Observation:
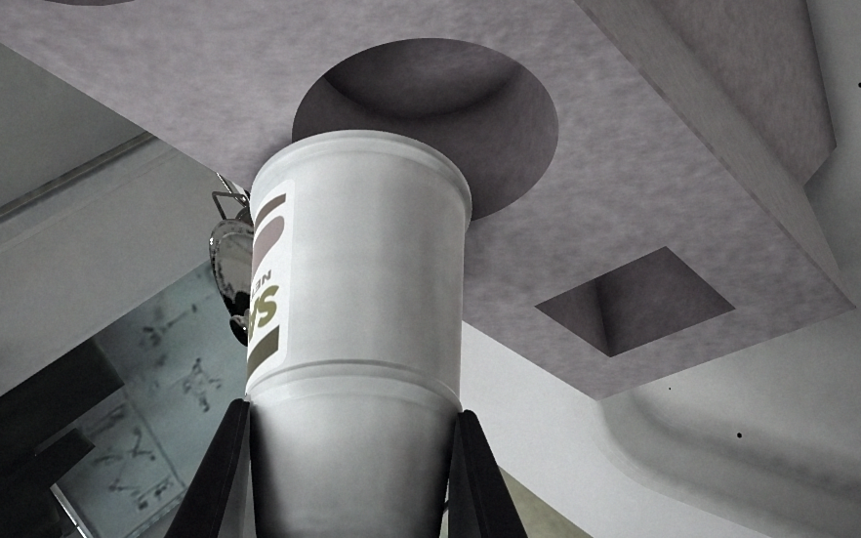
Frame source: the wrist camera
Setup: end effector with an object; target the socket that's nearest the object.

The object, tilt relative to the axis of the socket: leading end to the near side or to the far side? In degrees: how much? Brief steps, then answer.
If it were straight, the object would be seen about 50° from end-on
It's seen about 51° from end-on
Its tail end leans 51 - 50 = 1° to the far side, so its leading end points to the near side
So: near side, 1 degree

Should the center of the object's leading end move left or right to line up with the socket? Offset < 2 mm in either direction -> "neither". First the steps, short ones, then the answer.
Leading end at (361, 205), socket at (424, 145)
Gap along the axis ≈ 0.8 mm
Pushed straight in, it lands at (361, 202)
Its miss has a component of 63.2 px left
Scale that way ≈ 4.98 px/mm
Offset = 63.2 / 4.98 = 12.7 mm
So: right

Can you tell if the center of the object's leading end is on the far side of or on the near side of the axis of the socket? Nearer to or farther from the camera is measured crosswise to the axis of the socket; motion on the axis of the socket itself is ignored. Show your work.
Leading end at (361, 205), socket at (424, 145)
Gap along the axis ≈ 0.8 mm
Pushed straight in, it lands at (361, 202)
Its miss has a component of 56.6 px to the far side
Scale that way ≈ 3.37 px/mm
Offset = 56.6 / 3.37 = 16.8 mm
So: far side

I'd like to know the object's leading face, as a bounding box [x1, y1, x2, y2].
[251, 127, 471, 268]

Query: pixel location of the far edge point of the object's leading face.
(364, 268)

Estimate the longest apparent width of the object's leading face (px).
220 px

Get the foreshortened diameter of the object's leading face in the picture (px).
139 px
